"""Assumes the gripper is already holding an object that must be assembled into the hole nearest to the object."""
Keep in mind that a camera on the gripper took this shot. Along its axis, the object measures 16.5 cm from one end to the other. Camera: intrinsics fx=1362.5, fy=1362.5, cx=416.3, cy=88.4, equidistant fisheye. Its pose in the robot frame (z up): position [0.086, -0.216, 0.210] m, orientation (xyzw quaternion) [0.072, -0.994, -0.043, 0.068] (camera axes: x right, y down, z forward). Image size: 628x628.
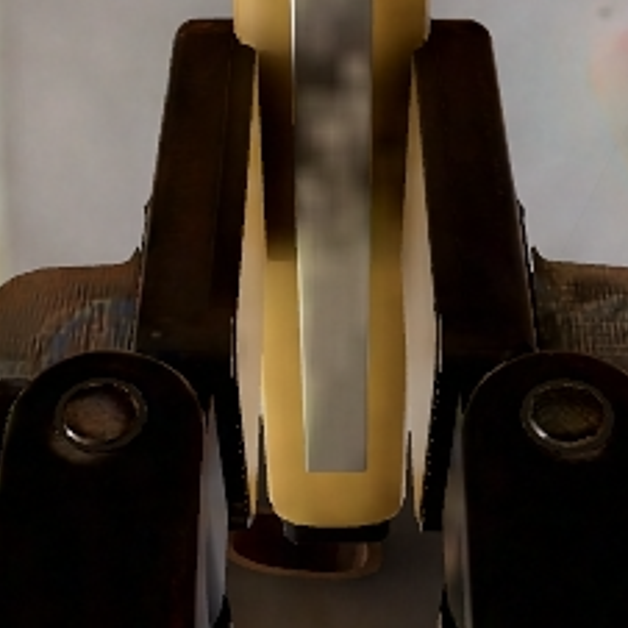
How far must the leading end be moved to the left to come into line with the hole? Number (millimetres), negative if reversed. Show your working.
Leading end at (337,525), hole at (299,542)
Gap along the axis ≈ 3.8 mm
Pushed straight in, it lands at (332,549)
Its miss has a component of 33.7 px to the right
Scale that way ≈ 8.76 px/mm
Offset = 33.7 / 8.76 = 3.8 mm
So: 3.8
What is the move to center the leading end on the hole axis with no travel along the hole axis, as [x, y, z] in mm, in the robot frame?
[3.8, -0.2, -0.6]
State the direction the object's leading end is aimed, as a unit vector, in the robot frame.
[-0.16, 0.85, -0.50]
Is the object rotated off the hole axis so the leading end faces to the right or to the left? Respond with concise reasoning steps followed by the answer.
Leading end at (337,525)
50 mm back along its center line: (333,184)
If it were straight, that would be at (417,126)
The difference has a component of 70.2 px to the left
At about 10.96 px/mm, that's 70.2 / 10.96 = 6.4 mm
Its tail end leans asin(6.4 / 50) = 7° that way, so its leading end points to the right
So: right
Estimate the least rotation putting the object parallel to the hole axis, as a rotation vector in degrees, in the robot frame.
[12, -3, -9]
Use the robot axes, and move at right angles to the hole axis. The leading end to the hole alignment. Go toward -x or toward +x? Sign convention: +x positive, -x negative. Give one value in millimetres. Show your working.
Move to the right ≈ -3.8 mm, along [-0.99, 0.04, 0.14]
Move away from the viewer ≈ 0.1 mm, along [-0.14, -0.30, -0.94]
x: -3.8 × -0.99 + 0.1 × -0.14 = 3.7 mm
So: 3.7
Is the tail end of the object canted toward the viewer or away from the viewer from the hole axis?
toward
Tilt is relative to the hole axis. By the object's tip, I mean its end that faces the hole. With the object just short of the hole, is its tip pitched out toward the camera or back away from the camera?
Back away from the camera
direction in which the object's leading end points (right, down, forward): [-0.03, 0.82, 0.58]
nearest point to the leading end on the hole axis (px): (304,518)
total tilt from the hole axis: 16°
